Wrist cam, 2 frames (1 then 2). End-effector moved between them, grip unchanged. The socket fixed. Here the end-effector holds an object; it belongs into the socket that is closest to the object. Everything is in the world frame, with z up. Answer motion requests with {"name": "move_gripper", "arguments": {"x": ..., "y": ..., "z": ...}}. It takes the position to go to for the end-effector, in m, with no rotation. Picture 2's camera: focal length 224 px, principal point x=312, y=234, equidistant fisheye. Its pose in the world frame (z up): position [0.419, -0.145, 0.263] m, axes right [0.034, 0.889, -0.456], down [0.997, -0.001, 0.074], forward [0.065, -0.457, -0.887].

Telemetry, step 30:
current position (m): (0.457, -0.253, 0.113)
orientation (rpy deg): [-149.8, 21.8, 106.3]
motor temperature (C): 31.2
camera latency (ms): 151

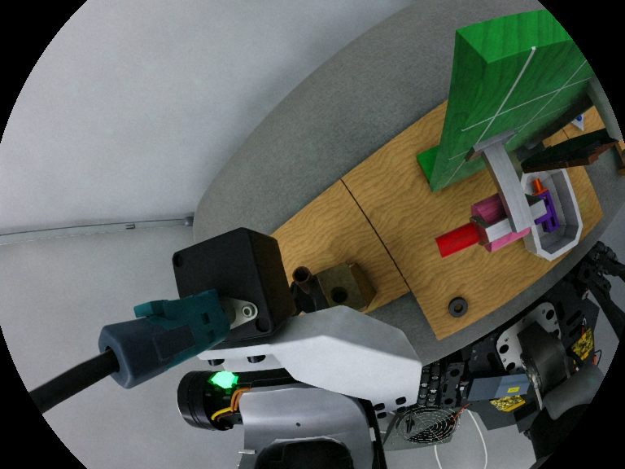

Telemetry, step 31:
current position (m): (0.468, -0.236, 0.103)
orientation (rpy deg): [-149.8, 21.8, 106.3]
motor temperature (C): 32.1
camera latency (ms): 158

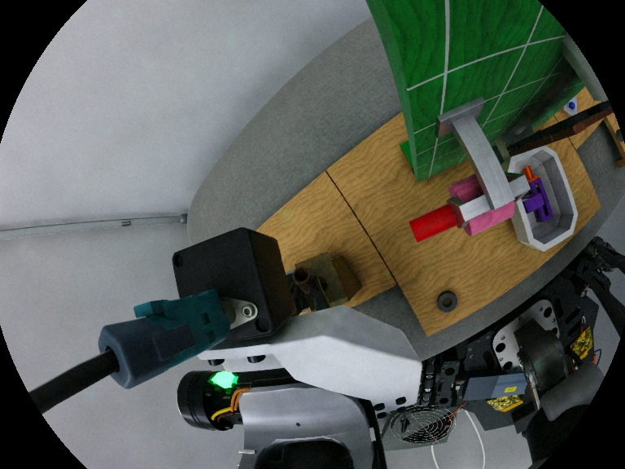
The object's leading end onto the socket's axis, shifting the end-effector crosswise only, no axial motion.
{"name": "move_gripper", "arguments": {"x": 0.466, "y": -0.229, "z": 0.100}}
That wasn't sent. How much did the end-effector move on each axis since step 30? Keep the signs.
(0.011, 0.017, -0.010)
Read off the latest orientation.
[-149.8, 21.8, 106.3]
